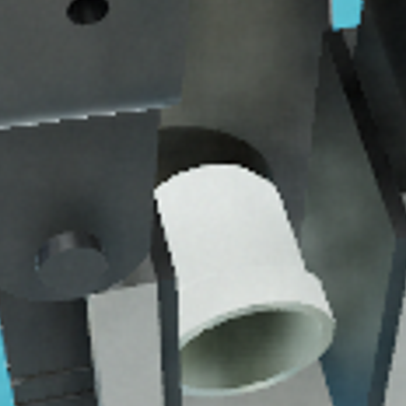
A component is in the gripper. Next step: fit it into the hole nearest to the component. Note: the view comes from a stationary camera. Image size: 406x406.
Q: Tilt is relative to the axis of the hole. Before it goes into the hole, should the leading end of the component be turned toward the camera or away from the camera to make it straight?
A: away

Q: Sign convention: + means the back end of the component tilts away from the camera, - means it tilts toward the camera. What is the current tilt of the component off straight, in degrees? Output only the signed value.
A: +7

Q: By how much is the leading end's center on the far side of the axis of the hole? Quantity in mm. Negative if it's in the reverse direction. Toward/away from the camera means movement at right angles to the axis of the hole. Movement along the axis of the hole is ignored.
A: -3.6

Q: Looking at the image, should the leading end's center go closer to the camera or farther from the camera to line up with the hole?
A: Farther

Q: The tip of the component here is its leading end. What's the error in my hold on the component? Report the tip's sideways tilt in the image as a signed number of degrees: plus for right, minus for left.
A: -6°

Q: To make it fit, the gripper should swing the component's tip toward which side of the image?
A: Right
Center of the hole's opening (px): [170, 196]
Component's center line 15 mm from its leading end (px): [241, 334]
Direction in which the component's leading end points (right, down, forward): [-0.25, -0.83, 0.49]
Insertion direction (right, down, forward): [-0.14, -0.79, 0.59]
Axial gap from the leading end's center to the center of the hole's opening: 4.0 mm
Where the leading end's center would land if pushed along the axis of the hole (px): [197, 169]
